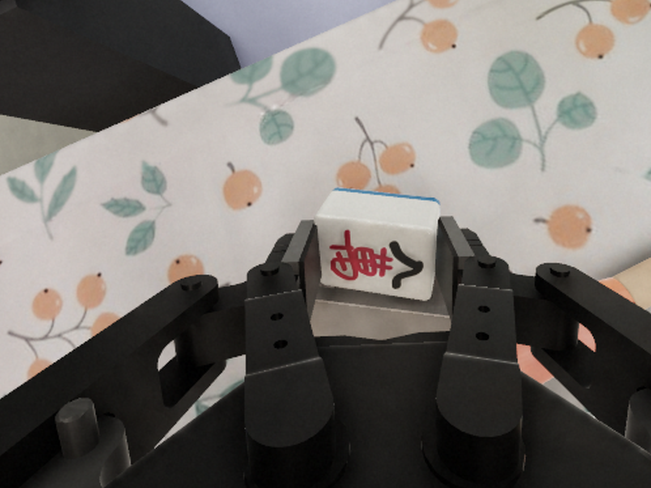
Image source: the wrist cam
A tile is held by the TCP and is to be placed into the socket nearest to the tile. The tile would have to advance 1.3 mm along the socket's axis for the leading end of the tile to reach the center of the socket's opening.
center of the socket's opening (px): [379, 273]
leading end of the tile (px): [380, 275]
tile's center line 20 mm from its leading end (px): [379, 233]
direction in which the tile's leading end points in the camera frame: [0.00, 0.90, 0.43]
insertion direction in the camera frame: [-0.02, 0.91, 0.42]
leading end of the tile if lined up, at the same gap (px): [379, 270]
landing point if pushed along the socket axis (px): [380, 277]
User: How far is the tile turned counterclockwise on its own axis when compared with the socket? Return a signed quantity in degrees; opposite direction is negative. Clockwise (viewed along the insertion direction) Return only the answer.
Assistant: -4
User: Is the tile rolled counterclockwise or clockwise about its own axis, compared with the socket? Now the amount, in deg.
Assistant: 4° clockwise
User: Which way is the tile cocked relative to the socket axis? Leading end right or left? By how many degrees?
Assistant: 1° right
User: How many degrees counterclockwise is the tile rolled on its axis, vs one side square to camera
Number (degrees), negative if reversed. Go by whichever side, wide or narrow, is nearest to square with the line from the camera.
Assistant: -14
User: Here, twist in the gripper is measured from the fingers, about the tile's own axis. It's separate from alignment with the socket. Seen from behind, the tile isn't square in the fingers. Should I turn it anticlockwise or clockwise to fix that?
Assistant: anticlockwise
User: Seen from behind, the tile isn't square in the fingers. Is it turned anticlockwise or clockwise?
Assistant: clockwise
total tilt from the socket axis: 1°
